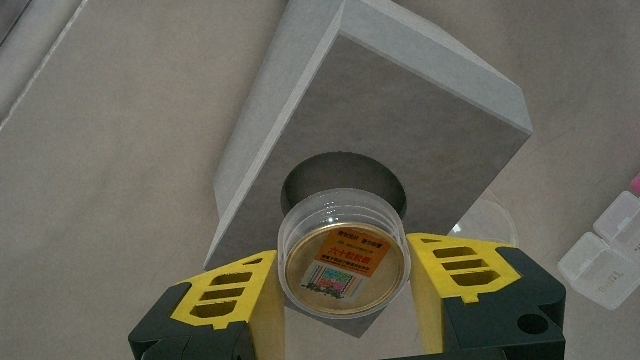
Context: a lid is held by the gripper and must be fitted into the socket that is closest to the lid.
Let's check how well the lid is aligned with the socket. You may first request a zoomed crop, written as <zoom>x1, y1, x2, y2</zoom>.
<zoom>210, 110, 430, 330</zoom>
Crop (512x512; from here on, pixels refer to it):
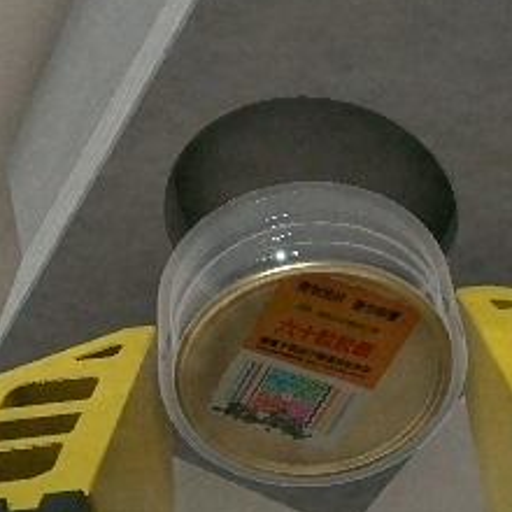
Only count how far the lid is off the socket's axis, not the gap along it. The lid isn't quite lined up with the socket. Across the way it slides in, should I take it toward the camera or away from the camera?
away
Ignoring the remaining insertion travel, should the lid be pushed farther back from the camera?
Yes.
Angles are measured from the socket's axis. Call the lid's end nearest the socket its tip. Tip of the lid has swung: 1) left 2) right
1
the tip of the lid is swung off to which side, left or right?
left
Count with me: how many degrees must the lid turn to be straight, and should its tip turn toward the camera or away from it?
3 degrees, toward the camera.
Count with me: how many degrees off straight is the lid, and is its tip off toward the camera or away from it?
3 degrees, away from the camera.
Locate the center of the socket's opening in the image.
[309, 221]
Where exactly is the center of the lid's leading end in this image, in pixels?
[304, 302]
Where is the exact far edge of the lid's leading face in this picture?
[290, 413]
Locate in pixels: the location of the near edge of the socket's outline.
[326, 98]
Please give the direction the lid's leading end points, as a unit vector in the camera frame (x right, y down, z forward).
[-0.06, -0.54, 0.84]
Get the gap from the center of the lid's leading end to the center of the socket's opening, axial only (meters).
0.0216 m
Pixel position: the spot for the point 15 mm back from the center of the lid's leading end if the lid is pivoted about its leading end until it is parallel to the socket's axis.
[294, 379]
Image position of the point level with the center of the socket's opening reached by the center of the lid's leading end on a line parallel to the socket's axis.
[317, 206]
